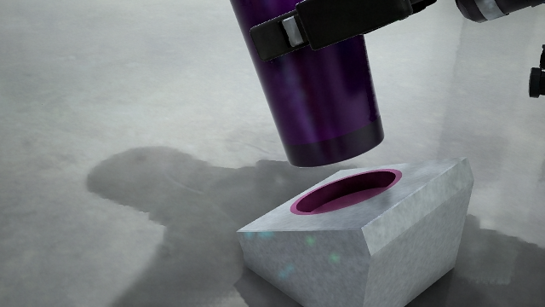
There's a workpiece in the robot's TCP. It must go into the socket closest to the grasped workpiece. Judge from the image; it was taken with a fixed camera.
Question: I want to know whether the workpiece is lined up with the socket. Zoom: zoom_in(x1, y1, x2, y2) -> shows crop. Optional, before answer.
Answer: zoom_in(230, 0, 520, 290)
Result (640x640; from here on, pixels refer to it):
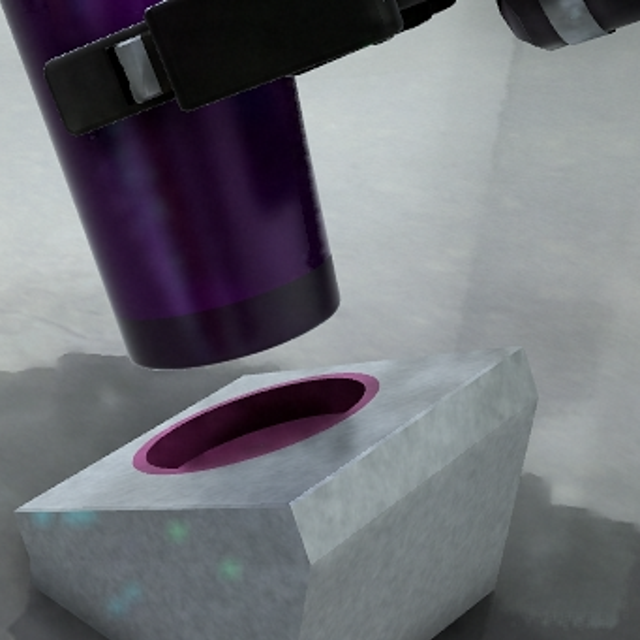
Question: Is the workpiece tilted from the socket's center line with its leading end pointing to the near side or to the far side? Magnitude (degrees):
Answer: 4° to the far side
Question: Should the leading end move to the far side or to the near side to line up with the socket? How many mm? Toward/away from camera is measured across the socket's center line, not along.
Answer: Hard to tell from this view: probably between 5.0 mm to the near side and 6.0 mm to the far side. A closer look or another angle would help.
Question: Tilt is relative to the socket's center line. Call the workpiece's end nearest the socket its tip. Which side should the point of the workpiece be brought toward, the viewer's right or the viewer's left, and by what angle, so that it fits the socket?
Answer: The viewer's right, 3°
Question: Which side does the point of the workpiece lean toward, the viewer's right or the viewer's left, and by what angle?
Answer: The viewer's left, 3°
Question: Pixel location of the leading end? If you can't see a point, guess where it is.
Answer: (235, 331)
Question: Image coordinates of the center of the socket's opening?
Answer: (254, 421)
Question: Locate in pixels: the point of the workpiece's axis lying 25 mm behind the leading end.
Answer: (213, 254)
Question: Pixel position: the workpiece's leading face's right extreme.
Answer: (340, 302)
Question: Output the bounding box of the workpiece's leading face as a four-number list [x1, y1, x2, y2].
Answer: [130, 294, 340, 372]
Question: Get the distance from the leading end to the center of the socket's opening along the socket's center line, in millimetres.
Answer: 28.4
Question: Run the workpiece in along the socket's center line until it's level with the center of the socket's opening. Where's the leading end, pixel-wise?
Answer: (264, 417)
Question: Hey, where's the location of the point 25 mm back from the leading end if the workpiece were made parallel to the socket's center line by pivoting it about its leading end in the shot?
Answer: (209, 255)
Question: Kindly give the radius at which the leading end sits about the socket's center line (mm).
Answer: 3.3
